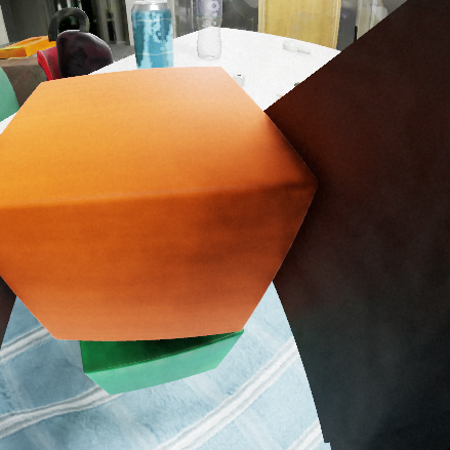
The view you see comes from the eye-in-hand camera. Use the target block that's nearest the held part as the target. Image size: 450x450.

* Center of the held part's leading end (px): (145, 262)
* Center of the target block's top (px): (147, 286)
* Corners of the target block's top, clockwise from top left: (68, 245), (192, 217), (246, 331), (82, 374)
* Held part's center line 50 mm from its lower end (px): (129, 105)
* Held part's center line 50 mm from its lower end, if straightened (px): (128, 105)
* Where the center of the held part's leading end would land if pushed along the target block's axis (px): (147, 281)
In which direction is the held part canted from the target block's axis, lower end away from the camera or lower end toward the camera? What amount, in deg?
0 degrees
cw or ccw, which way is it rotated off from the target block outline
cw
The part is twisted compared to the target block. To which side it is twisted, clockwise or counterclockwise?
Clockwise
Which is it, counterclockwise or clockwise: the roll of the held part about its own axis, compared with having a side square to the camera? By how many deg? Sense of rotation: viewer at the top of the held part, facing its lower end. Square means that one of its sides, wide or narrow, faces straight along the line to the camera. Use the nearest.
Clockwise, 3 degrees
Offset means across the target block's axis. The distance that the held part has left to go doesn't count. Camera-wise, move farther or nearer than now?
Nearer
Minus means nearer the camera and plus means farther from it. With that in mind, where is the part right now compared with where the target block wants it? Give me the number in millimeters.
+2.1 mm
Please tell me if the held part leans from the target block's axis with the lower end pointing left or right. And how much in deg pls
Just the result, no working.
0 degrees
